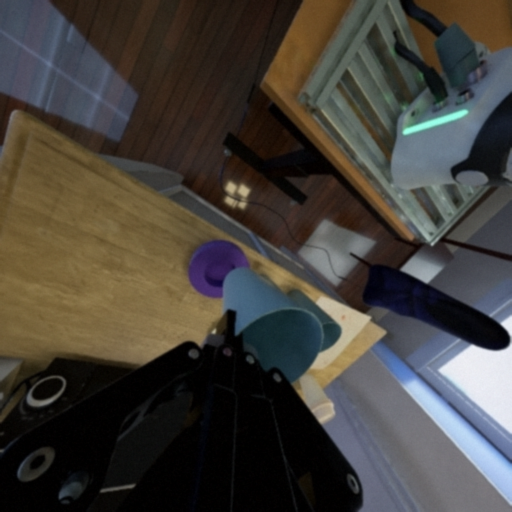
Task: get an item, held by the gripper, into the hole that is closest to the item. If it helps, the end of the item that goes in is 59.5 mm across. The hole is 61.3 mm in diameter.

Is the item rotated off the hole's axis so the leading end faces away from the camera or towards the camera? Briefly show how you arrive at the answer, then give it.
Leading end at [241, 283]
50 mm back along its center line: [250, 301]
If it were straight, that would be at [247, 306]
The difference has a component of 3.8 px towards the camera
At about 0.62 px/mm, that's 3.8 / 0.62 = 6.1 mm
Its rear end leans asin(6.1 / 50) = 7° that way, so its leading end points away from the camera
=> away
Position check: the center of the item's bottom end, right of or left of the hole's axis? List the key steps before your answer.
Leading end at [241, 283], hole at [220, 274]
Gap along the axis ≈ 70.1 mm
Pushed straight in, it lands at [235, 261]
Its miss has a component of 16.4 px right
Scale that way ≈ 0.54 px/mm
Offset = 16.4 / 0.54 = 30.4 mm
=> right
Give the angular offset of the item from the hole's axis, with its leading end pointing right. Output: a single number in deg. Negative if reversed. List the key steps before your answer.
Leading end at [241, 283]
50 mm back along its center line: [250, 301]
If it were straight, that would be at [247, 306]
The difference has a component of 3.6 px right
At about 0.82 px/mm, that's 3.6 / 0.82 = 4.4 mm
Its rear end leans asin(4.4 / 50) = 5° that way, so its leading end points left
=> -5
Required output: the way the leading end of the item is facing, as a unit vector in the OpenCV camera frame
[-0.31, -0.30, 0.90]
